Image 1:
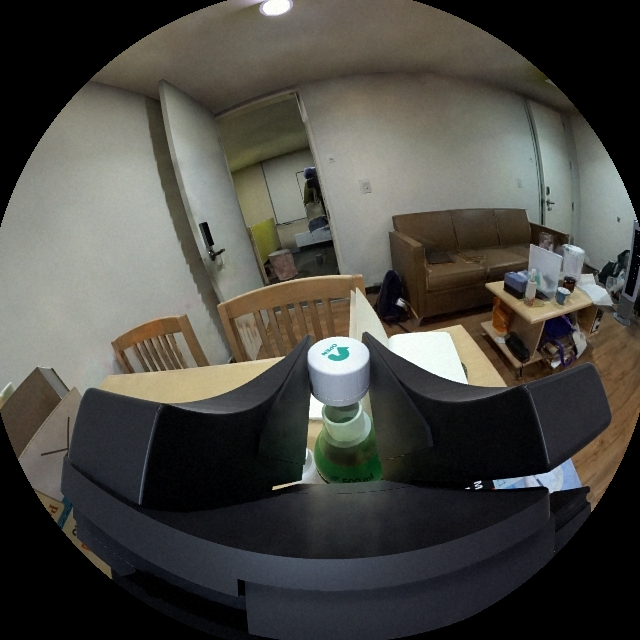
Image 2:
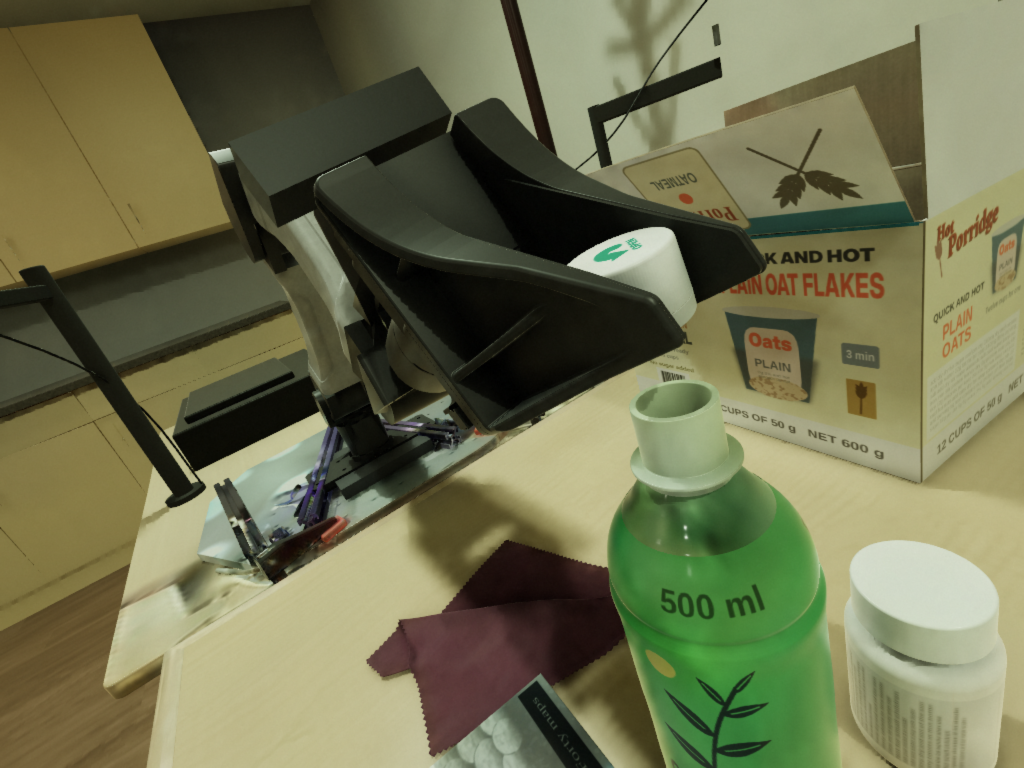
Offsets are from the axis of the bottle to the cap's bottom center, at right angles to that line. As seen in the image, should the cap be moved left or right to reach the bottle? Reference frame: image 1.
Left
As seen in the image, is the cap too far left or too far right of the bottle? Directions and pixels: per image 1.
Too far right
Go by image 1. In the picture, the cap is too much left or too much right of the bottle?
Too much right
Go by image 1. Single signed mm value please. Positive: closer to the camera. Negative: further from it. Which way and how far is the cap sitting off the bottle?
3.9
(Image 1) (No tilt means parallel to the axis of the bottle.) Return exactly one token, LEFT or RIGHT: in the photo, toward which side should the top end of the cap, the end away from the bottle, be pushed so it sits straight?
LEFT
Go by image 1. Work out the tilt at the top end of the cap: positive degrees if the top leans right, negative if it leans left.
+9.0°
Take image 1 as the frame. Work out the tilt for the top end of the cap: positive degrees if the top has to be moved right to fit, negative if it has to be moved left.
-9.0°
